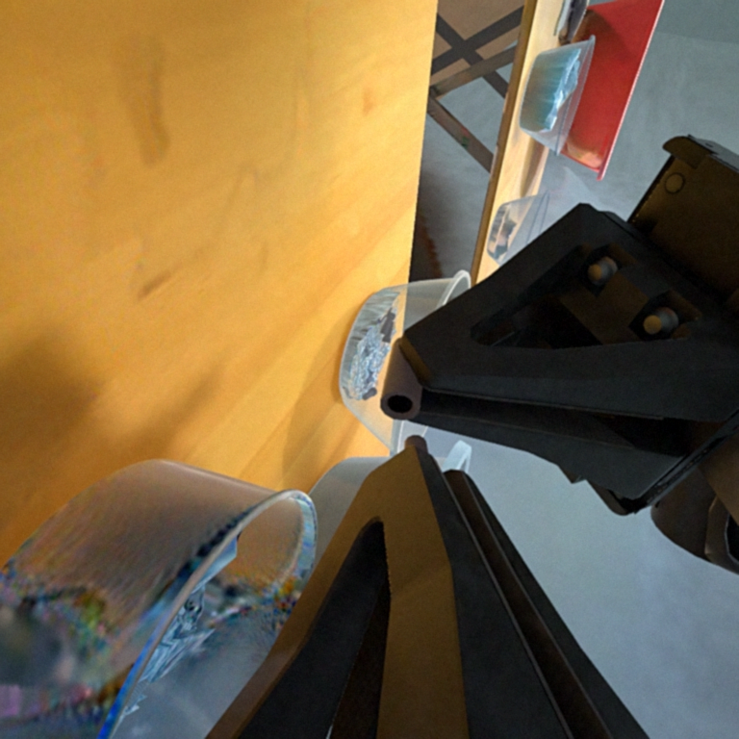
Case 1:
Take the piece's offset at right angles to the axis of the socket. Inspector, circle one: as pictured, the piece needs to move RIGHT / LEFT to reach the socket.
Left
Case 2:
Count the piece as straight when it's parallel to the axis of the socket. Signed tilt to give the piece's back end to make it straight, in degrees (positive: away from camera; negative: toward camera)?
+11°
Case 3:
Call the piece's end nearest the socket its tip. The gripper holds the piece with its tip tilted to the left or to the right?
The tip is tilted to the left.
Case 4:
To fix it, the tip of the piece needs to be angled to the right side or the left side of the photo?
It needs to be angled to the right side.
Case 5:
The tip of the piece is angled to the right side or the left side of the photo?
It is angled to the left side.
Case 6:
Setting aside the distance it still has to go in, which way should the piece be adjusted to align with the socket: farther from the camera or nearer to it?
Nearer
